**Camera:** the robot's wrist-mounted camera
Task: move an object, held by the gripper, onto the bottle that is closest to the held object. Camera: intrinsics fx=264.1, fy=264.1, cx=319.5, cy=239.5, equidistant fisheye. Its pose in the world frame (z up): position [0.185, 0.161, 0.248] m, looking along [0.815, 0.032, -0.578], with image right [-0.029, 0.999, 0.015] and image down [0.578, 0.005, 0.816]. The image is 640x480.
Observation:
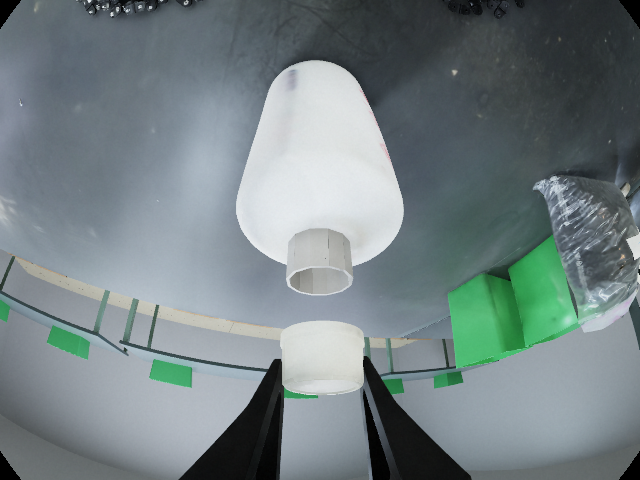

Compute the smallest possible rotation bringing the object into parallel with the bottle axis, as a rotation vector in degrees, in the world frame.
[0, 10, 0]

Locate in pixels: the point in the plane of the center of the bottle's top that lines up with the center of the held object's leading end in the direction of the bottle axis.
(321, 292)

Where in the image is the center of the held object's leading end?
(322, 337)

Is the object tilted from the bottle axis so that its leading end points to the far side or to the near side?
Far side

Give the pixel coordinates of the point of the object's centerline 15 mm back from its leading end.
(323, 366)

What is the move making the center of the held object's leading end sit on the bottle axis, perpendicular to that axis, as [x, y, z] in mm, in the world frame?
[-12.7, -1.3, 0.0]

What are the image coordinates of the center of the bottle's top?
(319, 282)

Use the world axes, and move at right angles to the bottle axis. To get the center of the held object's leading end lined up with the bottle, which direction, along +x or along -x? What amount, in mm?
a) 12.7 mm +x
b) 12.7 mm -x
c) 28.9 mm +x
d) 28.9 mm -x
b

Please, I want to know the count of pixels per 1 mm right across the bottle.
2.1

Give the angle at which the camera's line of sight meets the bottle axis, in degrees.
63.9

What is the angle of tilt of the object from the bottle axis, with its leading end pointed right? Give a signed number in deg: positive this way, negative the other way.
-0.5

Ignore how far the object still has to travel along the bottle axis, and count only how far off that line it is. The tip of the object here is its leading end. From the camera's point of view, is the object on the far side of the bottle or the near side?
The far side

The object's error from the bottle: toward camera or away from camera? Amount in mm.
Away from camera, 12.8 mm.

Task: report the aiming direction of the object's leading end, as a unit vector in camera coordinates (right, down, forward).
[-0.02, -0.71, 0.71]

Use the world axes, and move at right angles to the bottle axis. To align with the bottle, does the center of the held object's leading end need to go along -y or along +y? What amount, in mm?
1.3 mm -y

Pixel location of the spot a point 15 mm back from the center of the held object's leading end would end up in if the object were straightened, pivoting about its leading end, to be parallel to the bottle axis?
(322, 367)
